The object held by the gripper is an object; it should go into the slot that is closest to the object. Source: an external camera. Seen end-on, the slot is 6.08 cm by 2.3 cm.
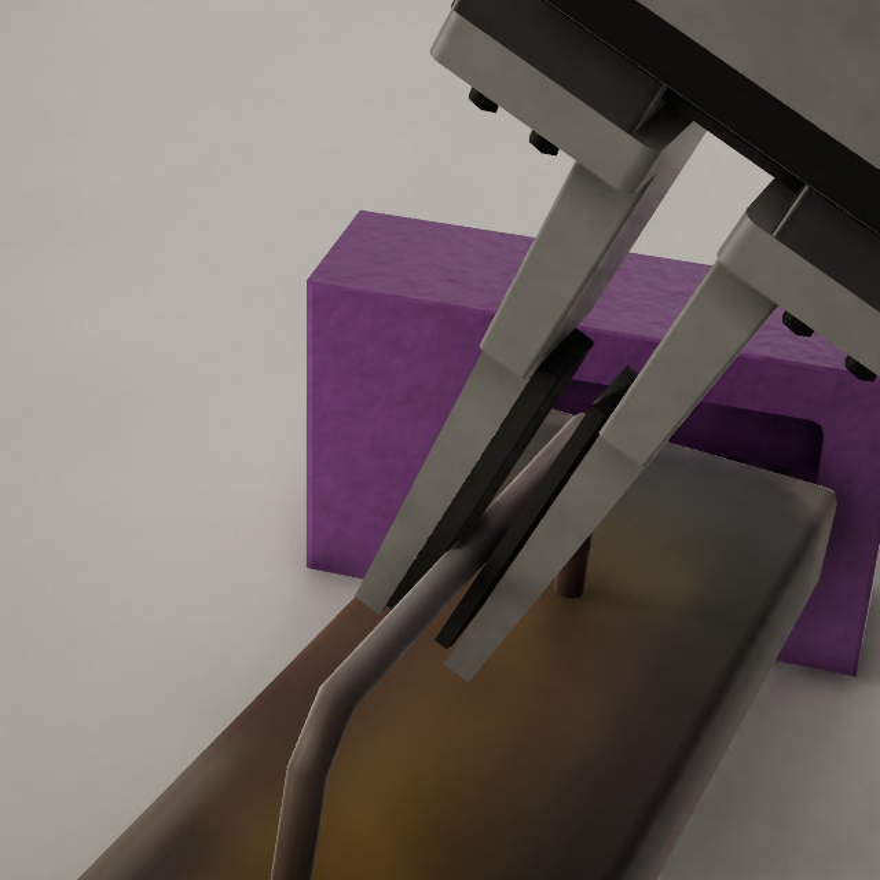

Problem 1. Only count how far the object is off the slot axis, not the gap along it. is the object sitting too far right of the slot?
yes
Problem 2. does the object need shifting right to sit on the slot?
no
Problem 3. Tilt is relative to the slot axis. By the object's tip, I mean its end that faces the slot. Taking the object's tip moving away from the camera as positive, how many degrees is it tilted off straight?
6°
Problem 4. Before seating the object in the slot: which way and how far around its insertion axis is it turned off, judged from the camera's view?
clockwise 3°
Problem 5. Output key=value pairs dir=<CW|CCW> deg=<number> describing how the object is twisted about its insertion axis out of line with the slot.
dir=CW deg=3
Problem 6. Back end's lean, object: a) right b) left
b
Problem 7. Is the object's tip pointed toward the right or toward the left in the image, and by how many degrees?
Toward the right, 8°
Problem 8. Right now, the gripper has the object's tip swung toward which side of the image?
Right
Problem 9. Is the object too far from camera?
Yes
